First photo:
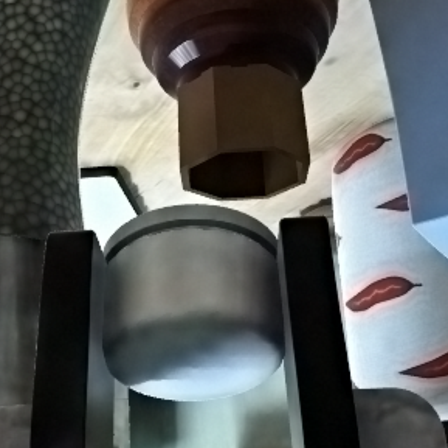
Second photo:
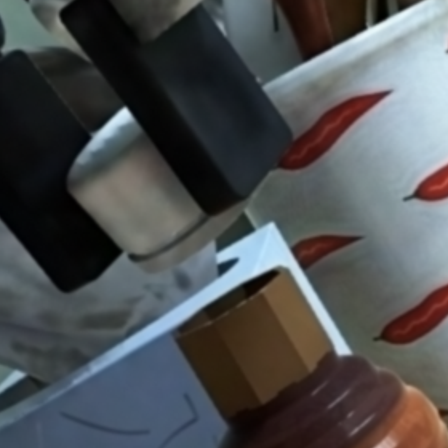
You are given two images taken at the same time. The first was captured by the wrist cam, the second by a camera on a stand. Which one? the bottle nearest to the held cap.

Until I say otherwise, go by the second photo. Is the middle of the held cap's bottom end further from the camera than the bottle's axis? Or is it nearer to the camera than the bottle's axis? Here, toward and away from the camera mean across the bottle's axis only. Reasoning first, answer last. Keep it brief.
The second photo: leading end at (207, 206), bottle at (228, 300)
The first photo: leading end at (191, 262), bottle at (245, 176)
Let g be the gap along the axis, d the offset away from the second photo's camera, and s the offset to the right in the second photo
s ≈ 5.1 mm
In the second photo it looks 15.3 mm out along the axis: 0.99 g + 0.14 d = 15.3
In the first photo it looks -9.8 mm across the axis (right is positive): 0.62 d - 0.79 s = -9.8
Solving: g = 16.8 mm, d = -9.3 mm
Answer: Nearer
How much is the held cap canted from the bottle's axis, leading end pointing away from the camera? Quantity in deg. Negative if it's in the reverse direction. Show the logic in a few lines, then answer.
If it were straight, the held cap would be seen about 87° from end-on
It's seen about 72° from end-on
Its back end leans 87 - 72 = 15° nearer to the camera, so its leading end points further from the camera
Answer: 15
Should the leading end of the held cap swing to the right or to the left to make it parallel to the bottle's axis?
Left
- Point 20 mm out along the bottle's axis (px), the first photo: (252, 283)
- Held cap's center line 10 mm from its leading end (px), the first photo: (193, 313)
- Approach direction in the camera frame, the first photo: [-0.04, -0.87, 0.49]
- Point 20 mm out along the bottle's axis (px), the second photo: (170, 204)
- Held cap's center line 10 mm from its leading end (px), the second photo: (166, 165)
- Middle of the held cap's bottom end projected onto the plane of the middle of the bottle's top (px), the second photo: (258, 292)
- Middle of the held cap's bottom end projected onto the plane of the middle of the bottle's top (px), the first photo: (188, 170)
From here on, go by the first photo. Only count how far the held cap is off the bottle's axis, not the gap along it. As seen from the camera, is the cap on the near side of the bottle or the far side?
near
